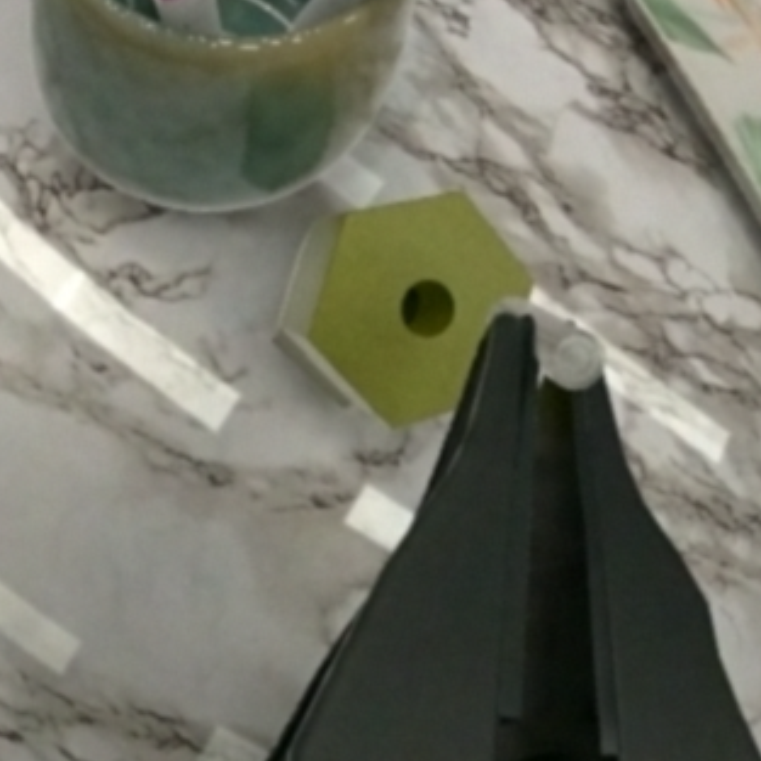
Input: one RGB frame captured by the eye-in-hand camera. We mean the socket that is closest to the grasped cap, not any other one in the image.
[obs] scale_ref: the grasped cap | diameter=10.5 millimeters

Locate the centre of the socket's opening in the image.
(428, 308)
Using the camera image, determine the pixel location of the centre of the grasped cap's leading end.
(512, 322)
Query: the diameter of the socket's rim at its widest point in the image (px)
58 px
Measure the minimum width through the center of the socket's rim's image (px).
54 px
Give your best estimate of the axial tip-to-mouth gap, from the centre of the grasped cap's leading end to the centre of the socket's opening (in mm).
33.4 mm
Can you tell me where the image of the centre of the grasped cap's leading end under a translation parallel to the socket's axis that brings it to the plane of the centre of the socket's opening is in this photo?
(447, 312)
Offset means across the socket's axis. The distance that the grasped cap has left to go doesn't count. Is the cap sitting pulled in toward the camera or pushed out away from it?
Pushed out away from the camera, 4.9 mm.
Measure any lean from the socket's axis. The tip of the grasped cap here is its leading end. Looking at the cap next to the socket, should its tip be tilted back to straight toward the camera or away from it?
Its tip should be tilted back toward the camera.
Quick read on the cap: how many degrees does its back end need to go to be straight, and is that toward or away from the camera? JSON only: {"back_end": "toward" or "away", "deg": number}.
{"back_end": "away", "deg": 13.3}
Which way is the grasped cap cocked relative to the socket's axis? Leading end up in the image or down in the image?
up
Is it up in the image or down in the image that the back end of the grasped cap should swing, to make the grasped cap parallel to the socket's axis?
up
